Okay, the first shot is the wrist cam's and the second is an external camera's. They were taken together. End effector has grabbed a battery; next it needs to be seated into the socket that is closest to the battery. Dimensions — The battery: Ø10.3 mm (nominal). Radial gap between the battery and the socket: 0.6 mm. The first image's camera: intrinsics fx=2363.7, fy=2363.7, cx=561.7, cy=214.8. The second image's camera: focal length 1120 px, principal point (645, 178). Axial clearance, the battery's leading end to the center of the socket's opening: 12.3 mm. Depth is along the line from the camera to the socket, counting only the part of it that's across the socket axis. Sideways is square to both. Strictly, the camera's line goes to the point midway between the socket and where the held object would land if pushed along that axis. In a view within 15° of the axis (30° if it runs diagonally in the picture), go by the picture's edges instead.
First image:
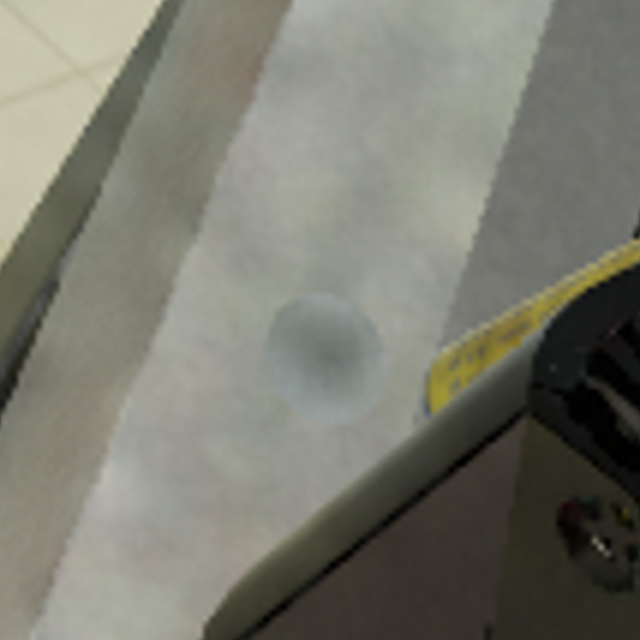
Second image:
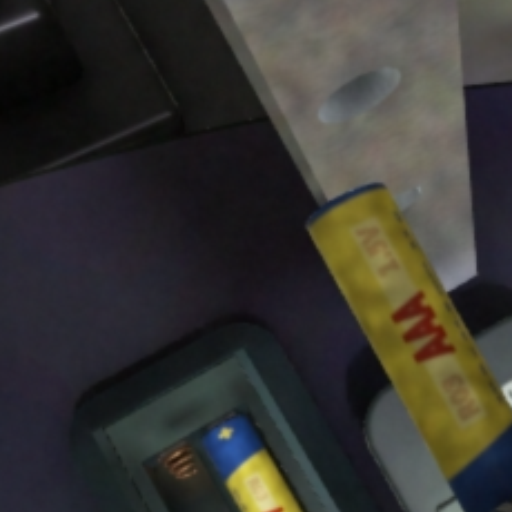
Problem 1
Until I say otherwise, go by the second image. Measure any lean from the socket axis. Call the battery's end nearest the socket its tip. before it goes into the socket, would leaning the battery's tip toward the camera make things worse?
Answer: yes
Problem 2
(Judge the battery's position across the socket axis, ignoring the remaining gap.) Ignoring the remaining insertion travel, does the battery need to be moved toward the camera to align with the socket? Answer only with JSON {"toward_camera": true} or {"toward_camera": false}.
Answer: {"toward_camera": false}
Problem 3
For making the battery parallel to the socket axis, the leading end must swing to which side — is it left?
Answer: yes
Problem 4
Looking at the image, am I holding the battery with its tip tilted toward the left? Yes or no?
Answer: No
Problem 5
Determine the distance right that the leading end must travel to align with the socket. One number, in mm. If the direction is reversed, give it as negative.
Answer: 8.3
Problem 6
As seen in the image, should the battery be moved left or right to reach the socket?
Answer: Right
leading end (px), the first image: (472, 405)
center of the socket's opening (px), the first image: (327, 358)
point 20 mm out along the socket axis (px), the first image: (447, 291)
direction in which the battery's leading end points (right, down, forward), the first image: [-0.59, 0.36, 0.72]
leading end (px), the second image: (344, 202)
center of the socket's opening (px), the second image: (360, 95)
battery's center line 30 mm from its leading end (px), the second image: (468, 424)
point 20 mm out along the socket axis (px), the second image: (442, 226)
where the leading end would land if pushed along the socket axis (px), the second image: (293, 118)
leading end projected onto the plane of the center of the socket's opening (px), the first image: (397, 441)
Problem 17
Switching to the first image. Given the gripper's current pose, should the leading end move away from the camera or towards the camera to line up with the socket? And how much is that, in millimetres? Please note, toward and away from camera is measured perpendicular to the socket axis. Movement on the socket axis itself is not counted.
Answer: towards, 2.5 mm
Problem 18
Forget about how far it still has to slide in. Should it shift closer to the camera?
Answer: Yes
